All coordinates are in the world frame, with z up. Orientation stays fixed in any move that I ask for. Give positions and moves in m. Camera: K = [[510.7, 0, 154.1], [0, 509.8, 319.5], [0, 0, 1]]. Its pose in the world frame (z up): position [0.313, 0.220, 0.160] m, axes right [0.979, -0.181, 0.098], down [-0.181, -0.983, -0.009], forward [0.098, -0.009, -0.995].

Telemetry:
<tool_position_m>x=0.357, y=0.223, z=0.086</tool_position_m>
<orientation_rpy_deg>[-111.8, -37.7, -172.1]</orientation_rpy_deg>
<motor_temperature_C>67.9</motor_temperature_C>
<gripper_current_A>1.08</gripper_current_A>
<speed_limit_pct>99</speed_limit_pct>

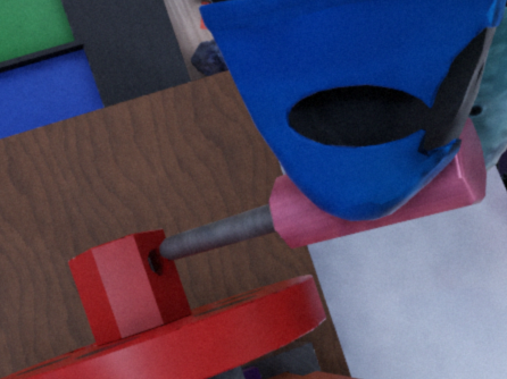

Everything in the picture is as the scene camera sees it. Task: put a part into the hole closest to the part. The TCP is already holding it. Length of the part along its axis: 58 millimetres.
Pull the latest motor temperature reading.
67.9 C

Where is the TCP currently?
x=0.357, y=0.223, z=0.086

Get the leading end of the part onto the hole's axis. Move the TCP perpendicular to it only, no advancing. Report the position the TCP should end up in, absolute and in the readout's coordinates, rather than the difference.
x=0.356, y=0.221, z=0.087
